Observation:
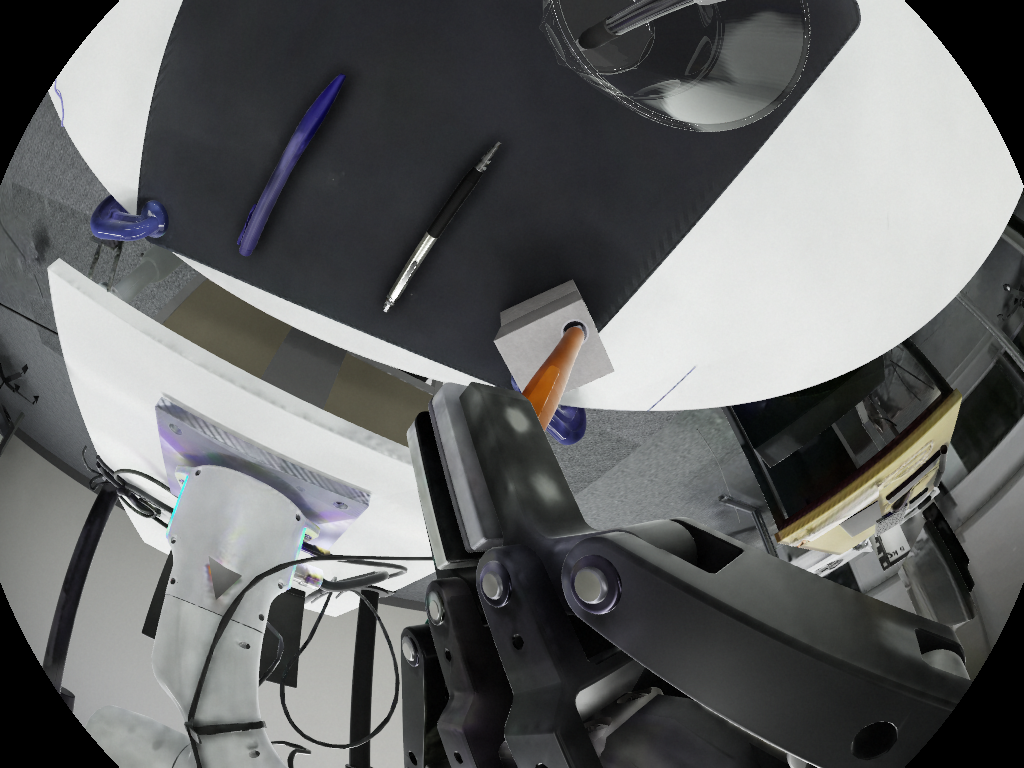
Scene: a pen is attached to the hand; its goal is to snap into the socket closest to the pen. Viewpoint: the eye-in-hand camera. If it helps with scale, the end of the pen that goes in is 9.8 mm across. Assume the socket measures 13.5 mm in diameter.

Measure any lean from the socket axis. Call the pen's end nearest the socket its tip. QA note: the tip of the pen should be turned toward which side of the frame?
Left
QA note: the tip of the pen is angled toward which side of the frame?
Right
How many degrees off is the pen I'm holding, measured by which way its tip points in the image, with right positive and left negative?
12°
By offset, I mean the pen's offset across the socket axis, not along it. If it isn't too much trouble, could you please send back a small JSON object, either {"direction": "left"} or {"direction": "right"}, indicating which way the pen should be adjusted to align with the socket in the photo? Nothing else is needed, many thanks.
{"direction": "left"}
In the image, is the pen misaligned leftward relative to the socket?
No
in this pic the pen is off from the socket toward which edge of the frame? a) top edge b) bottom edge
a
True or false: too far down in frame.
False
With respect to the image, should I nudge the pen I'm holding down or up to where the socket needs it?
down
